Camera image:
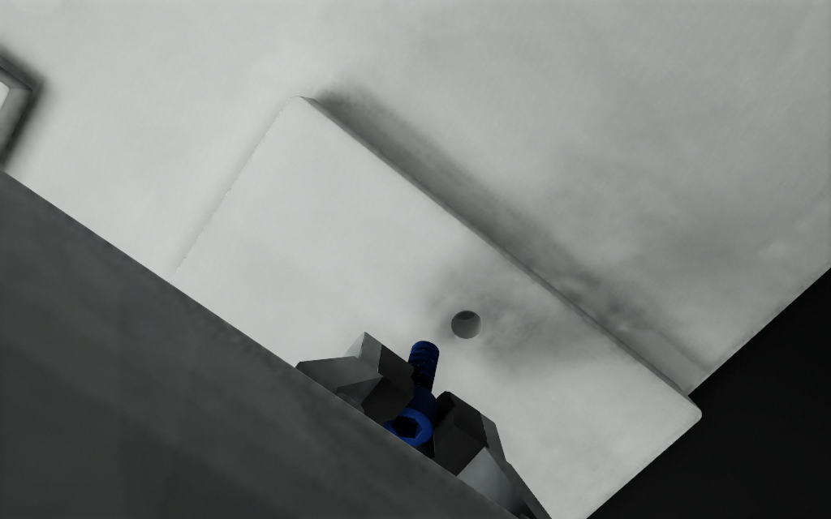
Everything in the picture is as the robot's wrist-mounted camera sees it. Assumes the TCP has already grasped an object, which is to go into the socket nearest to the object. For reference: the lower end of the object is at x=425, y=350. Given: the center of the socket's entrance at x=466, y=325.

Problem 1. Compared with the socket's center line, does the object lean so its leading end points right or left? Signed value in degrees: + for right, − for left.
8.3
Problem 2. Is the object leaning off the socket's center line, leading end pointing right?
Yes
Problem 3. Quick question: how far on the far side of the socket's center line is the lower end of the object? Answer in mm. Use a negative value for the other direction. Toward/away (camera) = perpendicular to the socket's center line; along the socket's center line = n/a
3.8
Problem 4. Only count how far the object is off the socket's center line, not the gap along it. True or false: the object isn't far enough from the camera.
False
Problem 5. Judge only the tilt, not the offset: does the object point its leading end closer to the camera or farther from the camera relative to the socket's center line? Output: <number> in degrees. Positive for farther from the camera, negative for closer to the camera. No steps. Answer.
-10.8
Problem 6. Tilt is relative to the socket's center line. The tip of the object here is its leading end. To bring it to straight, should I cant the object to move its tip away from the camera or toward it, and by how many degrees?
Tip away from the camera, 10.8°
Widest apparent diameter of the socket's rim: 30 px
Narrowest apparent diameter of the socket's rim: 28 px
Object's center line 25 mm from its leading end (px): x=408, y=418
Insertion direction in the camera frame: [0.04, -0.28, 0.96]
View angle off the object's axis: 39.6°
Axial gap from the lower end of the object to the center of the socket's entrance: 7.9 mm
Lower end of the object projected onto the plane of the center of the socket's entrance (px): x=426, y=338
